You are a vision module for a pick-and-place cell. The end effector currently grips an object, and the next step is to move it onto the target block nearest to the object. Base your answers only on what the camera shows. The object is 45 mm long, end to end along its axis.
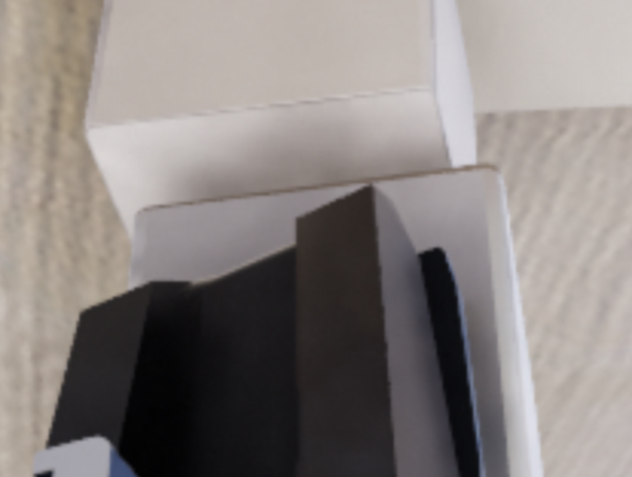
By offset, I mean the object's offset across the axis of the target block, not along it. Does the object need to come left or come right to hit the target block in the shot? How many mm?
Left, 4.2 mm

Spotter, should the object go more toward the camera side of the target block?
Yes
